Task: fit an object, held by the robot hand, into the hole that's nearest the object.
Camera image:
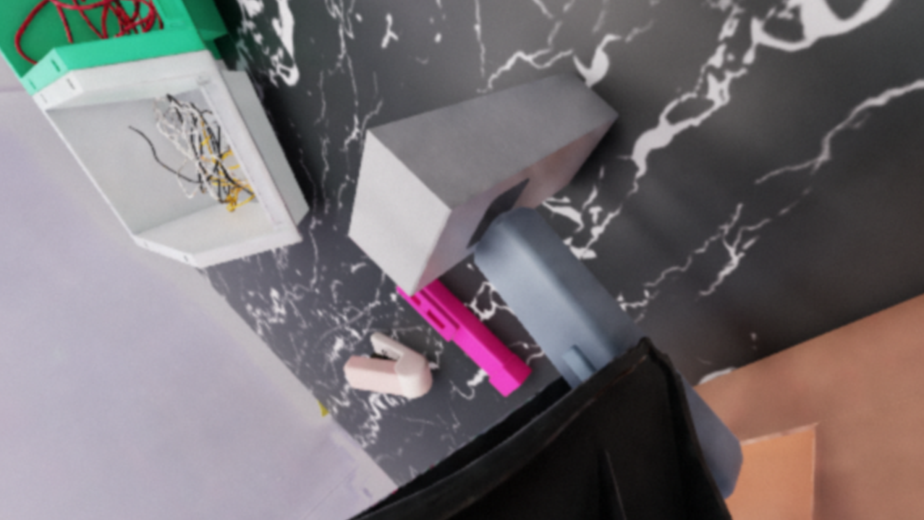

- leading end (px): x=498, y=228
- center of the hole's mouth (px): x=497, y=214
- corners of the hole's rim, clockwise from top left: x=492, y=199, x=532, y=174, x=500, y=226, x=462, y=252
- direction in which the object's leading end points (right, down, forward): [-0.63, -0.75, 0.18]
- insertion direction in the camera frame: [-0.72, -0.69, 0.07]
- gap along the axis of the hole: 1.1 mm
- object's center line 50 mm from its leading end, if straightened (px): x=614, y=339
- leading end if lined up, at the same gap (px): x=499, y=217
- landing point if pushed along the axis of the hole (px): x=496, y=226
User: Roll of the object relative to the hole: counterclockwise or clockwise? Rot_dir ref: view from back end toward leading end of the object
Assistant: clockwise
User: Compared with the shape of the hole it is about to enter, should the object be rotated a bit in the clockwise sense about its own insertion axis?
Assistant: No
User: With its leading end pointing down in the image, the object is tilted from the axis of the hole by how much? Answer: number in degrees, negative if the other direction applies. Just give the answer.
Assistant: -6
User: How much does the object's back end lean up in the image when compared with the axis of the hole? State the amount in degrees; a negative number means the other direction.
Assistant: -6
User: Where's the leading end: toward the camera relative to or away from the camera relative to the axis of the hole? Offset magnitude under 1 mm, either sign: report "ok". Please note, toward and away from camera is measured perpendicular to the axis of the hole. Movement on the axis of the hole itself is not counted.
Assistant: away
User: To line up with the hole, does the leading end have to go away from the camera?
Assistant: no
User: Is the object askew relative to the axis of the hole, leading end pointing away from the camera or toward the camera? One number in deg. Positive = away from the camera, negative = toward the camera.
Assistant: +7
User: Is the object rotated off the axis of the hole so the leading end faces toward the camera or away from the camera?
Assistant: away
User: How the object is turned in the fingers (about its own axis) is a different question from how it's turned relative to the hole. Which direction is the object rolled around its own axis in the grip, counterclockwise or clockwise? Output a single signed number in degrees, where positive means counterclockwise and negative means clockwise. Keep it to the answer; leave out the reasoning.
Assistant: -2
